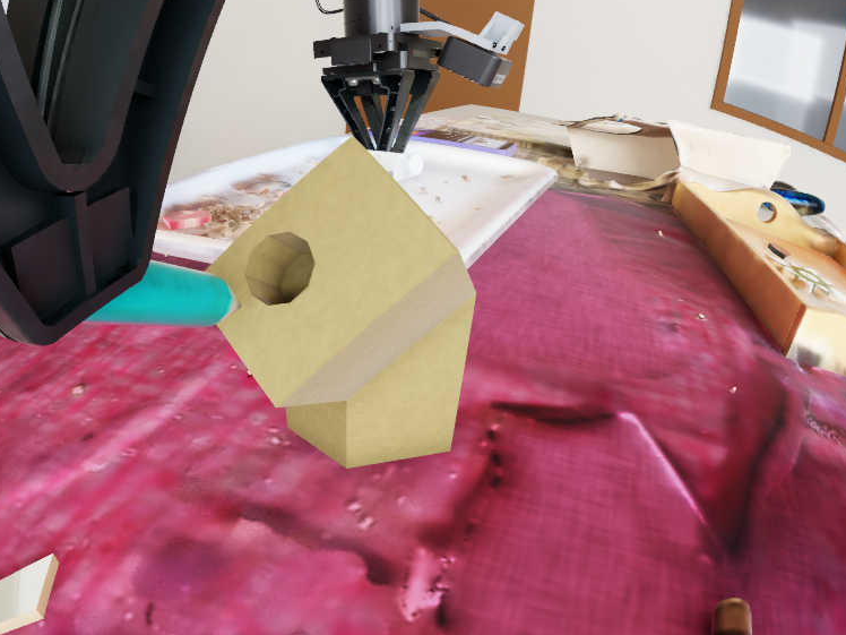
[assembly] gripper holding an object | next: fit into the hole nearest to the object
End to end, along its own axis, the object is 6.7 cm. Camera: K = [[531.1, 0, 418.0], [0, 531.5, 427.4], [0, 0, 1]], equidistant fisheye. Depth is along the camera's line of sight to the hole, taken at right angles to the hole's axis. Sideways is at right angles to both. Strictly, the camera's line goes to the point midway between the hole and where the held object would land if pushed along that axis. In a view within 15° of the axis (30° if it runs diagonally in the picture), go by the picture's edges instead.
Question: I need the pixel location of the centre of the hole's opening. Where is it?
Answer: [278, 268]
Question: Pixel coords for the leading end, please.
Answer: [238, 306]
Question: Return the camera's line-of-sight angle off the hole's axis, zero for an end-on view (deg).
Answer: 28°
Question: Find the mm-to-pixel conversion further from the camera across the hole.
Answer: 5.4
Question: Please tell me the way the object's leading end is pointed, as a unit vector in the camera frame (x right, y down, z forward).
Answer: [0.17, -0.14, 0.98]
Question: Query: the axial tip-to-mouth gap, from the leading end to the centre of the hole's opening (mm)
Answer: 10 mm
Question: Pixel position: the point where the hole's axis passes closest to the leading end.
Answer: [250, 255]
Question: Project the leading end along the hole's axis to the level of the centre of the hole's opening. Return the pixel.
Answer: [268, 313]
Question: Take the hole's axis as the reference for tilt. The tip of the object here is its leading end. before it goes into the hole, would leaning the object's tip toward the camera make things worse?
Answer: no
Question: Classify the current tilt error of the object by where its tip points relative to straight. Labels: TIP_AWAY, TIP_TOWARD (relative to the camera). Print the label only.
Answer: TIP_AWAY
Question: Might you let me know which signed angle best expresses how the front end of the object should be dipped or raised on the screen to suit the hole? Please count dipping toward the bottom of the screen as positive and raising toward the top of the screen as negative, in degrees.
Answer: +3°
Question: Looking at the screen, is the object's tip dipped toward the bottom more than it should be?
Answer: No
